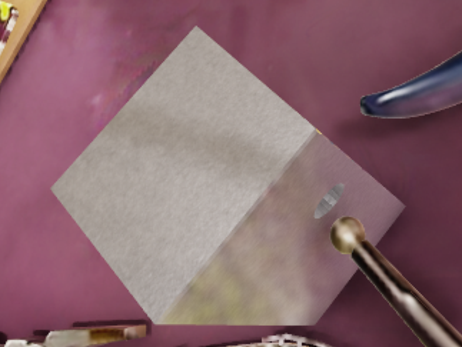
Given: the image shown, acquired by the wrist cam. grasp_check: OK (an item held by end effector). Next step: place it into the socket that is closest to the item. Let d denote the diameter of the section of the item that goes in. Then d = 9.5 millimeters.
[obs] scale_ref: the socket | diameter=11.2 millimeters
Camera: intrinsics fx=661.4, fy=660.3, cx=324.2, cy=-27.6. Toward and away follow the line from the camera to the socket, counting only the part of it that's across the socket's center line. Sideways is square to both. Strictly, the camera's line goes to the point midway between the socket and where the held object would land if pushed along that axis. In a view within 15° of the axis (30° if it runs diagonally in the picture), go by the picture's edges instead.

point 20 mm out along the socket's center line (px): (387, 254)
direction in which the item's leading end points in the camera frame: [-0.61, -0.41, 0.68]
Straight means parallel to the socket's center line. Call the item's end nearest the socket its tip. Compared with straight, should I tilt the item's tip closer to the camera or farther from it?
Closer to the camera.
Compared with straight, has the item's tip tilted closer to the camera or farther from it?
Farther from the camera.
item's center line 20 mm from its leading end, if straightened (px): (392, 276)
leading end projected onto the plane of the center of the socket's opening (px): (330, 217)
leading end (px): (336, 223)
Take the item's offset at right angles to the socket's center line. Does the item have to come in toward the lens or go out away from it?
in
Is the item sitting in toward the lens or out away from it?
out
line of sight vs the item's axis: 61 deg
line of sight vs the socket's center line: 72 deg
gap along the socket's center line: 0.0023 m
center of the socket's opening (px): (329, 200)
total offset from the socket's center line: 0.0103 m
